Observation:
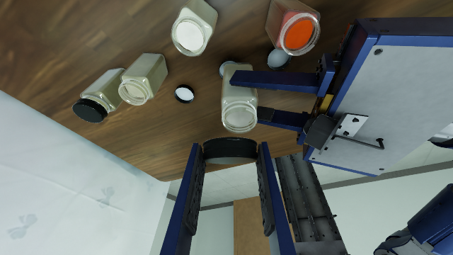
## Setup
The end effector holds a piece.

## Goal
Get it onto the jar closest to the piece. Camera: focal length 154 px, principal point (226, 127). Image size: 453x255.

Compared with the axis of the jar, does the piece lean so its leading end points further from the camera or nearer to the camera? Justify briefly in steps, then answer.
If it were straight, the piece would be seen about 53° from end-on
It's seen about 76° from end-on
Its back end leans 76 - 53 = 23° further from the camera, so its leading end points nearer to the camera
Answer: nearer

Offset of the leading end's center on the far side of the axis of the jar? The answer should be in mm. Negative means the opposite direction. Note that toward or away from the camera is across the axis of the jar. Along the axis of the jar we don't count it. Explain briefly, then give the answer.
Leading end at (229, 144), jar at (239, 123)
Gap along the axis ≈ 42.6 mm
Pushed straight on, it lands at (230, 108)
Its miss has a component of 15.0 px nearer to the camera
Scale that way ≈ 0.73 px/mm
Offset = 15.0 / 0.73 = 20.5 mm
Answer: -20.5

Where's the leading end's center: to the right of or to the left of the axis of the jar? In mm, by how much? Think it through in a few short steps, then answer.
Leading end at (229, 144), jar at (239, 123)
Gap along the axis ≈ 42.6 mm
Pushed straight on, it lands at (230, 108)
Its miss has a component of 9.1 px to the left
Scale that way ≈ 1.0 px/mm
Offset = 9.1 / 1.0 = 9.1 mm
Answer: left, 9.1 mm

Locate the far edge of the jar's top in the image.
(239, 134)

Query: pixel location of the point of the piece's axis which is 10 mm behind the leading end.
(230, 157)

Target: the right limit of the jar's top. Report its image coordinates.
(256, 122)

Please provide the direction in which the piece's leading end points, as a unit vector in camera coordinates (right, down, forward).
[-0.01, -0.94, 0.34]

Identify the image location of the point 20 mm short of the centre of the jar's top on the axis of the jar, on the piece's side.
(240, 138)

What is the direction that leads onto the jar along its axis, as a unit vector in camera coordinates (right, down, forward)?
[0.02, -0.73, 0.68]

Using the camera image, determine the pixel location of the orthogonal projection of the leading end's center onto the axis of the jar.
(241, 158)

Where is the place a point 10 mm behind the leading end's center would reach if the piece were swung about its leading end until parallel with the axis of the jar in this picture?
(229, 155)
